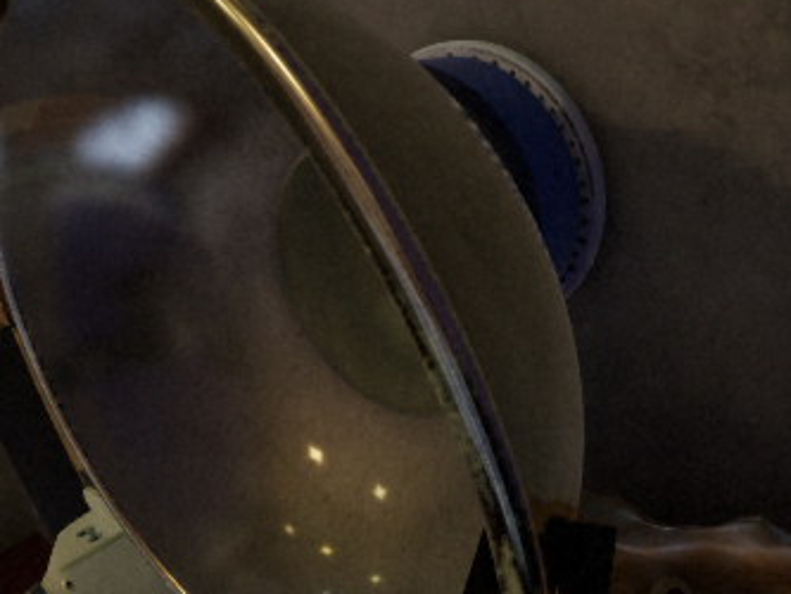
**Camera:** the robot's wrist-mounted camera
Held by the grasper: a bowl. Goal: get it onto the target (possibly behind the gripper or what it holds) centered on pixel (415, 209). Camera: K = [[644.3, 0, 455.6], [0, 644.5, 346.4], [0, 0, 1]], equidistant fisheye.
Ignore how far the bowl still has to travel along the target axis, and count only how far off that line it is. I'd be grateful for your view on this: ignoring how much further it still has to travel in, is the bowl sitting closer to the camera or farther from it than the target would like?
closer

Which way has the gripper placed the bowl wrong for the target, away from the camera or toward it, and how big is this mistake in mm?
Toward the camera, 8 mm.

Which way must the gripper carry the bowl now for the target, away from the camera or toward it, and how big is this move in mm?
Away from the camera, 8 mm.

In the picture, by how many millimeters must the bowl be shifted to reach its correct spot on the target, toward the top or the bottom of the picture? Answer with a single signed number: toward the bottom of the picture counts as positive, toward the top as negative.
-15 mm
